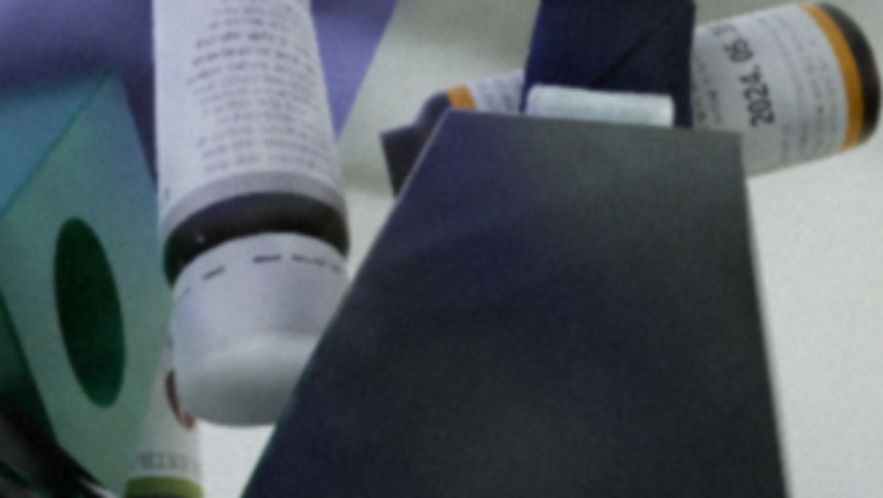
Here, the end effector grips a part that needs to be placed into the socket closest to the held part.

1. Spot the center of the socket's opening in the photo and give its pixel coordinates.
(92, 310)
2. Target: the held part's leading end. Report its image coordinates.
(391, 186)
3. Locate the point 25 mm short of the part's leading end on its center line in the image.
(559, 144)
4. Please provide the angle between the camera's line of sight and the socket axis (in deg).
73
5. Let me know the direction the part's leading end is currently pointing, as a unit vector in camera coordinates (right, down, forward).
[-0.97, 0.23, -0.12]
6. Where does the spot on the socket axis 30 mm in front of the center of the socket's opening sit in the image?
(310, 255)
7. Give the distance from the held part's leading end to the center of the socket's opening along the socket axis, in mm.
43.0
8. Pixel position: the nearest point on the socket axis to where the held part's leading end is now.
(402, 231)
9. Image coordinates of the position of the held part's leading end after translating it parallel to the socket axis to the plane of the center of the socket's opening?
(86, 262)
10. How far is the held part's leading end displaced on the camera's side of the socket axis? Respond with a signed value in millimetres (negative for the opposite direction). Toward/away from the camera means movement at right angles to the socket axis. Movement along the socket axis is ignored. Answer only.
-1.6
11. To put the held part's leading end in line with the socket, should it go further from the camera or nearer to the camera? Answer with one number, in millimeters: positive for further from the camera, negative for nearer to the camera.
-1.6
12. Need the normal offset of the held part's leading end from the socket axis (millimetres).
6.7
